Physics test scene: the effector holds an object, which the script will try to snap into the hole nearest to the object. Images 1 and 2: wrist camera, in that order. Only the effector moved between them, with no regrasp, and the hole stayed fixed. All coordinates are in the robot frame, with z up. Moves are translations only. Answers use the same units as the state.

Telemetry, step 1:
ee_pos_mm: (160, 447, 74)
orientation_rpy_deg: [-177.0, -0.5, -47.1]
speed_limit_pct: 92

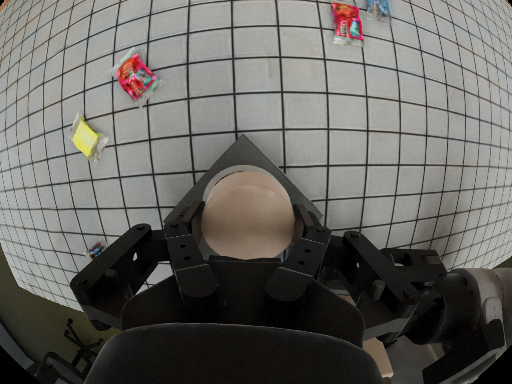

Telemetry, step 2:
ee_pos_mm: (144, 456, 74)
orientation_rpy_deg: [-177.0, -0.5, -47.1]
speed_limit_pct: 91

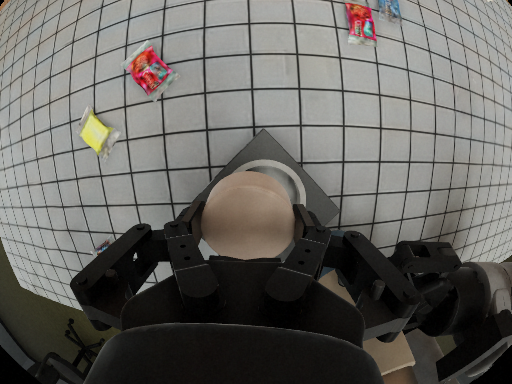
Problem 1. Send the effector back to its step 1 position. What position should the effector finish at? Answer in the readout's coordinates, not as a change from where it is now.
(160, 447, 74)
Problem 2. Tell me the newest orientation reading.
[-177.0, -0.5, -47.1]
